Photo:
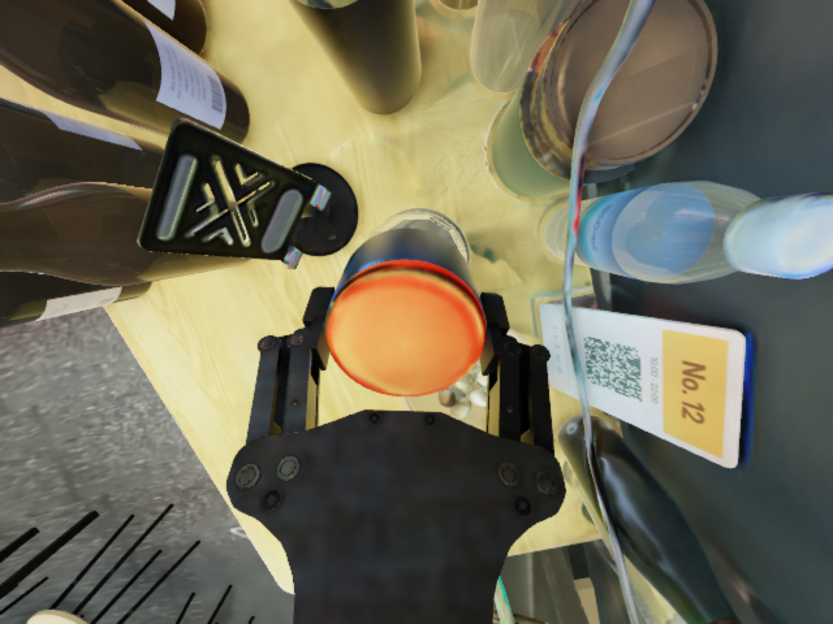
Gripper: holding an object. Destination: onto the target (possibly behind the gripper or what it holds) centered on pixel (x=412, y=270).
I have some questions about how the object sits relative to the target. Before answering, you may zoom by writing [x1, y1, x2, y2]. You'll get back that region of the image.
[280, 180, 540, 440]
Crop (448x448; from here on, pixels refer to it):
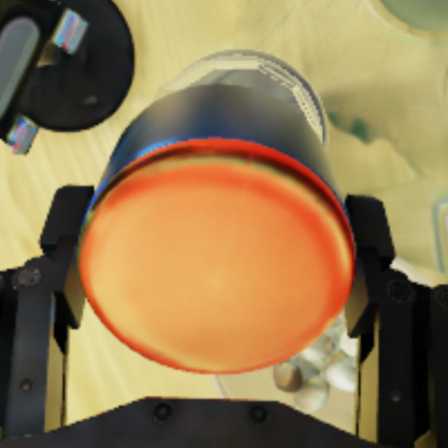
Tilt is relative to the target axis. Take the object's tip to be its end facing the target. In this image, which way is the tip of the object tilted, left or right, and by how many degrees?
Left, 4.7 degrees
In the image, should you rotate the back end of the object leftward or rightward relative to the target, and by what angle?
Leftward, 4.7°
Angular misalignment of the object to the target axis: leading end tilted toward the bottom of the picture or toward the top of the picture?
Up
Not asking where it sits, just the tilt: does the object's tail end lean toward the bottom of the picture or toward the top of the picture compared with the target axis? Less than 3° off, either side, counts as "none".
Down
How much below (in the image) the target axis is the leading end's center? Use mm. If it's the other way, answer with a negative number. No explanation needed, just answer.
9.1
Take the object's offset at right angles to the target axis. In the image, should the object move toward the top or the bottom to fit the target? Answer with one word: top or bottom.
top
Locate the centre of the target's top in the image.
[228, 157]
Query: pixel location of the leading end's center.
[220, 193]
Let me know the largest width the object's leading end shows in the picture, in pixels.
223 px
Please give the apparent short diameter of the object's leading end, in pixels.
199 px
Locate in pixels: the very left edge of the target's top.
[135, 156]
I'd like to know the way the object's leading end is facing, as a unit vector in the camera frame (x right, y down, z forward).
[-0.01, -0.51, 0.86]
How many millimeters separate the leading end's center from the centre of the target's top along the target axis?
Hard to tell from nearly end-on: roughly 7 to 23 mm. A look from the side would help.
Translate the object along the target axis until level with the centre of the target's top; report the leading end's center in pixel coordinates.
[223, 186]
